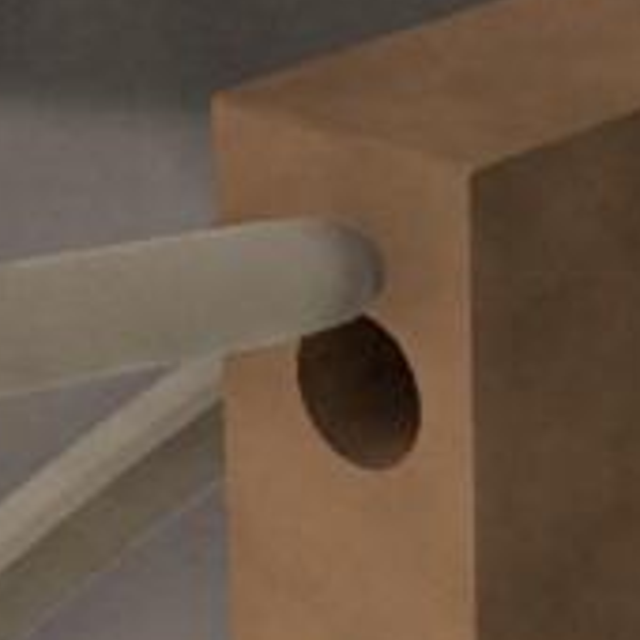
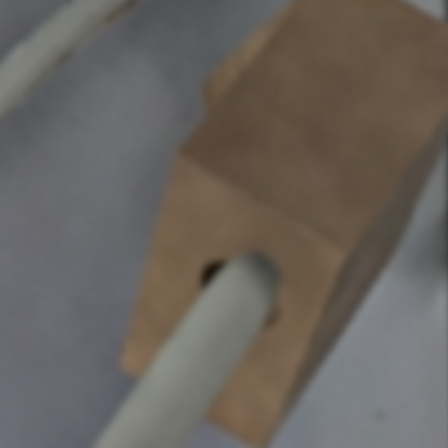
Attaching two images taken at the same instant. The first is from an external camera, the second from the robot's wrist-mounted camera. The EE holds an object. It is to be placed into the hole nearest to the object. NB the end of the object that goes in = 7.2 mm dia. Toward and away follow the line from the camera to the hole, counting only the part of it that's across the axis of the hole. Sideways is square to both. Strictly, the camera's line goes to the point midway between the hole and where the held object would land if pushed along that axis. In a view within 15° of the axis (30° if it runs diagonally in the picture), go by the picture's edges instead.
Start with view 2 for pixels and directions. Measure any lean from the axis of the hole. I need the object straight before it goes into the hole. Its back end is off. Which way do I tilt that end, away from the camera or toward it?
Away from the camera.
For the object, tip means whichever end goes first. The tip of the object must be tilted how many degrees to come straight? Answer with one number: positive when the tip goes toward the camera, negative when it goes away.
+10.1°
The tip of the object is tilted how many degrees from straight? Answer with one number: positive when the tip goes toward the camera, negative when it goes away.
-10.1°
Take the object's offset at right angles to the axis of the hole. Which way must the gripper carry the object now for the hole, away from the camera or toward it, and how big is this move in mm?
Away from the camera, 8.8 mm.
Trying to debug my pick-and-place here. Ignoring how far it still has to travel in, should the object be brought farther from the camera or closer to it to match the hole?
Farther
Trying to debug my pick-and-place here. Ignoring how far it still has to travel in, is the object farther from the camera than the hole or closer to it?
Closer
